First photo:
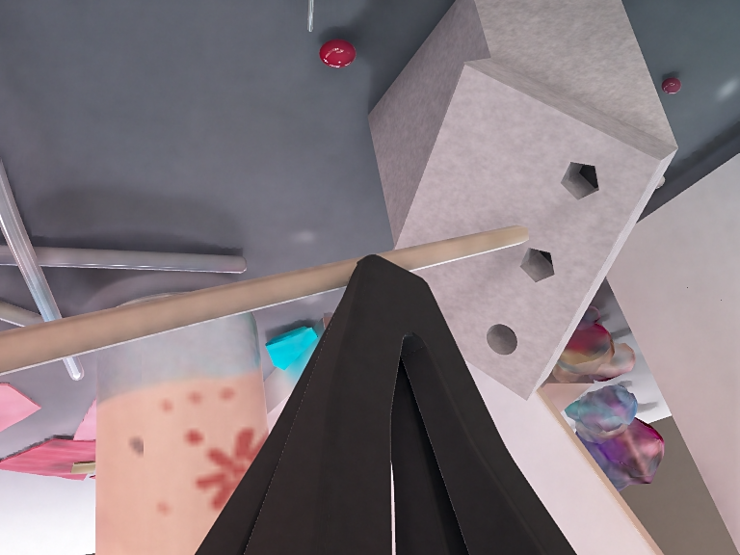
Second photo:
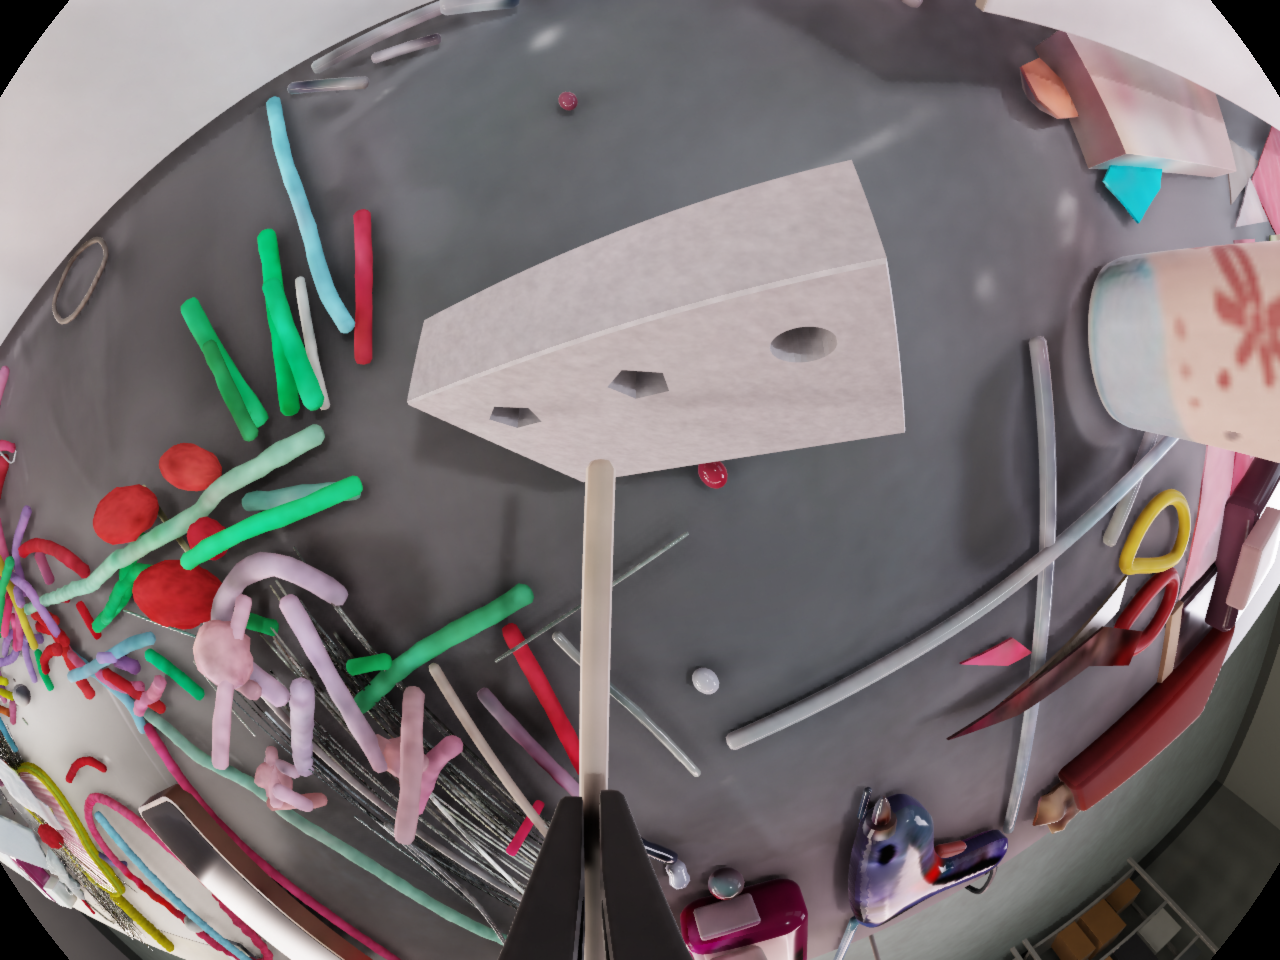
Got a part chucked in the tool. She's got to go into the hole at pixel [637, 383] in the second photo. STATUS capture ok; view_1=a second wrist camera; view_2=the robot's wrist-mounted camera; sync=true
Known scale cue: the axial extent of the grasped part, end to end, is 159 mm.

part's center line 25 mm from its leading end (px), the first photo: [471, 246]
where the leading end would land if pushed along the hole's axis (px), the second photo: [602, 407]
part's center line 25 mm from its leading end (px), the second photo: [595, 620]

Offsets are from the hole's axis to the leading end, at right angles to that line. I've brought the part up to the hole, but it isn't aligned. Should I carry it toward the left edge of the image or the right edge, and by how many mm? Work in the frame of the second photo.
The right edge, 5 mm

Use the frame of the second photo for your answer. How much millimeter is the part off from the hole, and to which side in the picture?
5 mm to the left

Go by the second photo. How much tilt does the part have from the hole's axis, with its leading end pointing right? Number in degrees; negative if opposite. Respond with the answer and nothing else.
0.6
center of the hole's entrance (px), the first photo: [539, 265]
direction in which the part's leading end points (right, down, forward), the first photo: [0.61, -0.15, 0.78]

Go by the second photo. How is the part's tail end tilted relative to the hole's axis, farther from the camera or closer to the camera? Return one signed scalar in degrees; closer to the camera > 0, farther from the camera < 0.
-9.1

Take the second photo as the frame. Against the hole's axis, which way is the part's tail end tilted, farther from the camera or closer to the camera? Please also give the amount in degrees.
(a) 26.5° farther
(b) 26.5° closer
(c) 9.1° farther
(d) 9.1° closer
c
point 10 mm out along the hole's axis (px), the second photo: [637, 447]

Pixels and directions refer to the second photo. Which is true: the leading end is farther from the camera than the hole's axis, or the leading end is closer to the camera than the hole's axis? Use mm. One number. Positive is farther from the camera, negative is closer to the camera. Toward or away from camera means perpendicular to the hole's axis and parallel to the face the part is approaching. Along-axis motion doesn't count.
9

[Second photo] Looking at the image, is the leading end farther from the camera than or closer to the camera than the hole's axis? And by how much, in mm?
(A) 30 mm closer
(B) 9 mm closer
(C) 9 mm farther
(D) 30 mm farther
C
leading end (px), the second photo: [600, 458]
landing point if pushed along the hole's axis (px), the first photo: [537, 225]
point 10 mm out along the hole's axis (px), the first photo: [524, 277]
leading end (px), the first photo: [524, 234]
